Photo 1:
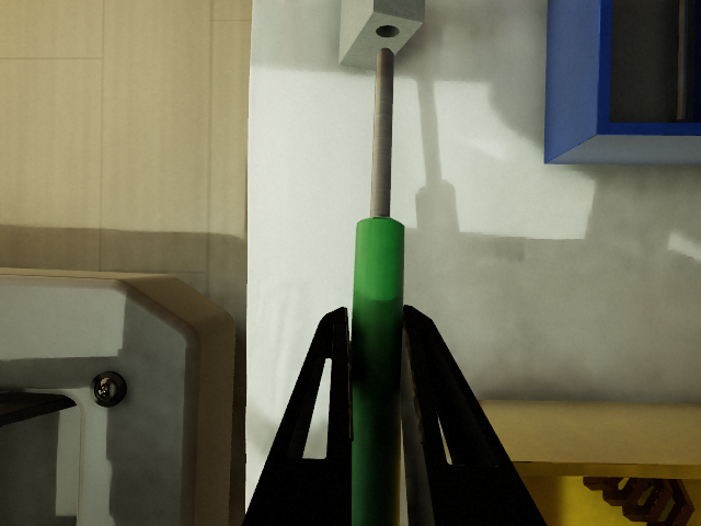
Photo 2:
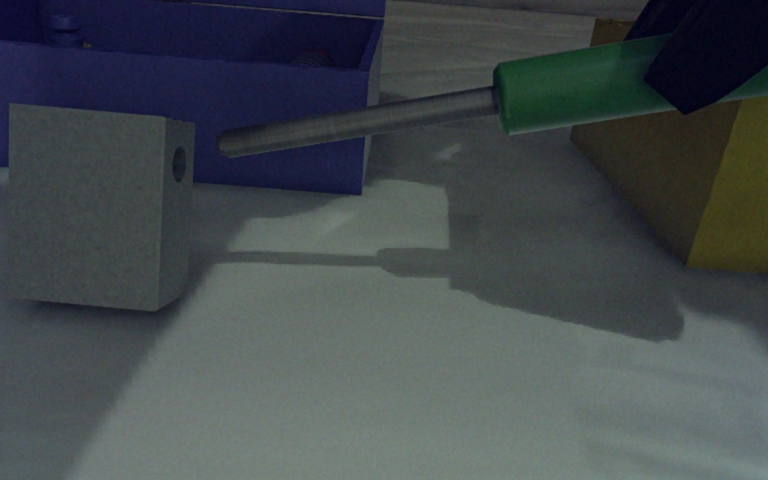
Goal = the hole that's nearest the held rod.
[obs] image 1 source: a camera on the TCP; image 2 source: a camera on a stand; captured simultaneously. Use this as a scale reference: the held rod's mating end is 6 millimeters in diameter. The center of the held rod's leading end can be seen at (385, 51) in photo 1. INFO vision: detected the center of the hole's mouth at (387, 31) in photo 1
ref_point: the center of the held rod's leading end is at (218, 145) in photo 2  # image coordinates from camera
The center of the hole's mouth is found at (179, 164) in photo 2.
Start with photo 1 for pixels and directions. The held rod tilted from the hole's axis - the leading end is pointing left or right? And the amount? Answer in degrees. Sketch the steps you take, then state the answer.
Leading end at (385, 51)
50 mm back along its center line: (380, 191)
If it were straight, that would be at (378, 202)
The difference has a component of 2.0 px right
At about 3.15 px/mm, that's 2.0 / 3.15 = 0.6 mm
Its tail end leans asin(0.6 / 50) = 1° that way, so its leading end points left
Answer: Left, 1 degree
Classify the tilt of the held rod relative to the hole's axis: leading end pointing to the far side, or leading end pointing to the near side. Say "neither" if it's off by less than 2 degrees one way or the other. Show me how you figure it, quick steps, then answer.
If it were straight, the held rod would be seen about 64° from end-on
It's seen about 50° from end-on
Its tail end leans 64 - 50 = 14° to the near side, so its leading end points to the far side
Answer: Far side
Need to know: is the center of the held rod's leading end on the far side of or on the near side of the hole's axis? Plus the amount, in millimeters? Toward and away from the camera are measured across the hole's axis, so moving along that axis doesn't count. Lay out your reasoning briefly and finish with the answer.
Photo 1: leading end at (385, 51), hole at (387, 31)
Photo 2: leading end at (218, 145), hole at (179, 164)
Let g be the gap along the axis, d the offset away from photo 1's camera, and s the offset to the right in photo 1
s ≈ -0.5 mm
In photo 1 it looks 5.7 mm out along the axis: 0.89 g + 0.46 d = 5.7
In photo 2 it looks -4.9 mm across the axis (down is positive): 0.93 d - 0.37 s = -4.9
Solving: g = 9.2 mm, d = -5.5 mm
Answer: Near side, 5.5 mm
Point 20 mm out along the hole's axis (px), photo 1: (384, 89)
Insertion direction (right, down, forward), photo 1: [0.05, -1.00, -0.01]
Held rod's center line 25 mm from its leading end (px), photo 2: (330, 127)
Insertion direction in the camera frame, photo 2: [-1.00, -0.09, 0.02]
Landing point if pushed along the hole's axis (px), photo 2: (176, 141)
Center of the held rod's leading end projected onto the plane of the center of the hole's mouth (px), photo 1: (386, 23)
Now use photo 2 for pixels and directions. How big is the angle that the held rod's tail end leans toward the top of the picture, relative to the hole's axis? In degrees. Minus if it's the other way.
14
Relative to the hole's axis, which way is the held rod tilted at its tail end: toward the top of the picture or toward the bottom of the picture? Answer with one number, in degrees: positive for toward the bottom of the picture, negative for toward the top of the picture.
-14
